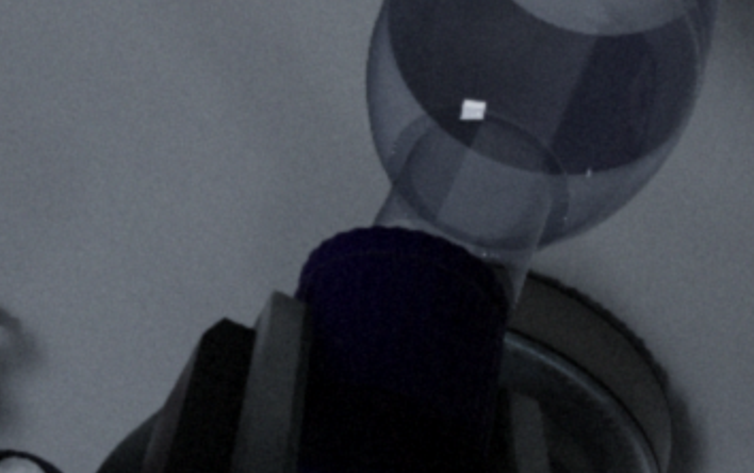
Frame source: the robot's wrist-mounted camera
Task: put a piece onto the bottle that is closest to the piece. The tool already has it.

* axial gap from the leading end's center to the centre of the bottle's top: 32 mm
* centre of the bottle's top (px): (476, 189)
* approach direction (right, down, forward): [0.34, -0.56, 0.76]
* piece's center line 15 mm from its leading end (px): (385, 381)
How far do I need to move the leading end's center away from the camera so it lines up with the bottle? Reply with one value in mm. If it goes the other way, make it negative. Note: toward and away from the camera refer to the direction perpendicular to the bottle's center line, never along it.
5
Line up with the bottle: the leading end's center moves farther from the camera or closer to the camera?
farther
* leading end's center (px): (404, 291)
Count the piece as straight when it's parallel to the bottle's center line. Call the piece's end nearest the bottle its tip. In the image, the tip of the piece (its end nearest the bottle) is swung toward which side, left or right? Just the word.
left
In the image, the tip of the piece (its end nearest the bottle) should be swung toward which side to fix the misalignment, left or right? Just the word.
right
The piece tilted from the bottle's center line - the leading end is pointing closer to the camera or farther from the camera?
closer
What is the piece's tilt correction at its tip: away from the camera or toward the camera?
The tip needs 7° away from the camera.
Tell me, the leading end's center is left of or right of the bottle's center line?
left
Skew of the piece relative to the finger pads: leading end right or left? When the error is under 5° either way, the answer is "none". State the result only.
none
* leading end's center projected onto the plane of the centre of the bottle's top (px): (466, 160)
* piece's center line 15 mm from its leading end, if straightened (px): (369, 367)
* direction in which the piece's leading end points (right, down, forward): [0.20, -0.70, 0.69]
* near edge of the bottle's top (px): (507, 121)
